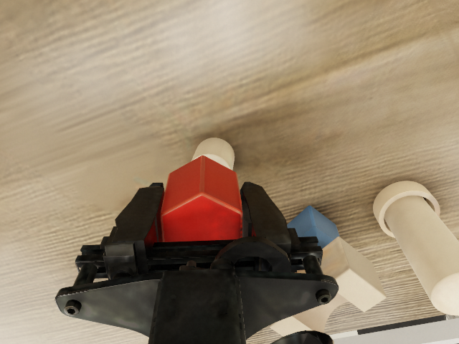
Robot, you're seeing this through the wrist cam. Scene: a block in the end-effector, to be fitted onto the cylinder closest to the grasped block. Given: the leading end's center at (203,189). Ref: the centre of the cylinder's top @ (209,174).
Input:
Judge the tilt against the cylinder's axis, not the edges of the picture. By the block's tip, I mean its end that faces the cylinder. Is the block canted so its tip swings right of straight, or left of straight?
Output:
Left
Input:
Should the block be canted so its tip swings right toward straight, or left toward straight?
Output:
Right
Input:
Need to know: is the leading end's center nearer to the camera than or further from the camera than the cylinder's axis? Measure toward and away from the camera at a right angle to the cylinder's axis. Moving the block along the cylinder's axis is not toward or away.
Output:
nearer
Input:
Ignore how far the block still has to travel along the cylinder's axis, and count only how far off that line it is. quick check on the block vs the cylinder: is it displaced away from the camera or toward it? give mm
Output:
toward the camera, 4 mm
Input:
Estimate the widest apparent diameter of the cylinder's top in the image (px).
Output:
44 px
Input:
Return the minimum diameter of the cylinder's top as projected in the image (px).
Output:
39 px
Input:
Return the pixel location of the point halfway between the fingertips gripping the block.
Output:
(203,201)
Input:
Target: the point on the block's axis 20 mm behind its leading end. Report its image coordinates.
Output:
(203,209)
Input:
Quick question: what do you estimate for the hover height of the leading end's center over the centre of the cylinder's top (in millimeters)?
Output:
27 mm
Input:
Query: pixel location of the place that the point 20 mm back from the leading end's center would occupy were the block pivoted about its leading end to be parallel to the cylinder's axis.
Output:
(197,208)
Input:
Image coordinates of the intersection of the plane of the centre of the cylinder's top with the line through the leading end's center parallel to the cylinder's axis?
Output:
(209,168)
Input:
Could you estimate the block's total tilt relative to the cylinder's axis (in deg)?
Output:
8 deg
